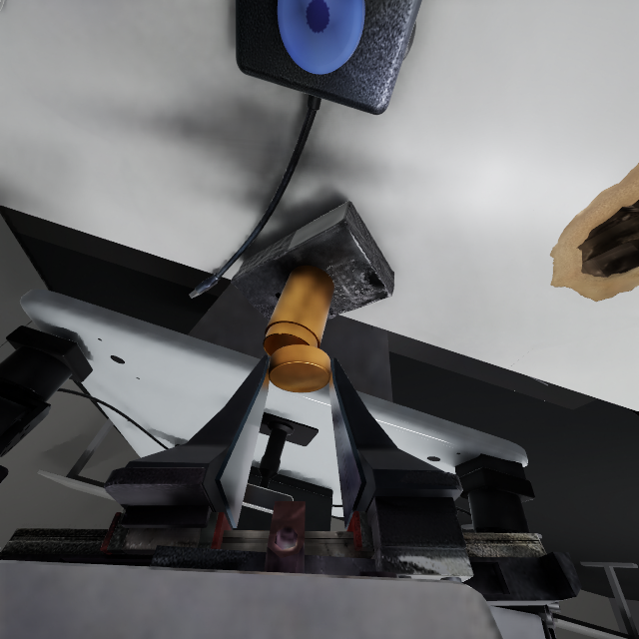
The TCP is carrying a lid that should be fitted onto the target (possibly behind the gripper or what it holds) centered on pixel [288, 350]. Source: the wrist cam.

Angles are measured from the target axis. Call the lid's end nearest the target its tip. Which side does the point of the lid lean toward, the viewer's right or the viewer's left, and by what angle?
The viewer's left, 11°
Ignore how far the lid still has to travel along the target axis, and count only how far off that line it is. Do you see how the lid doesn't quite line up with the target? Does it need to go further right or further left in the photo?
It needs to go further left.
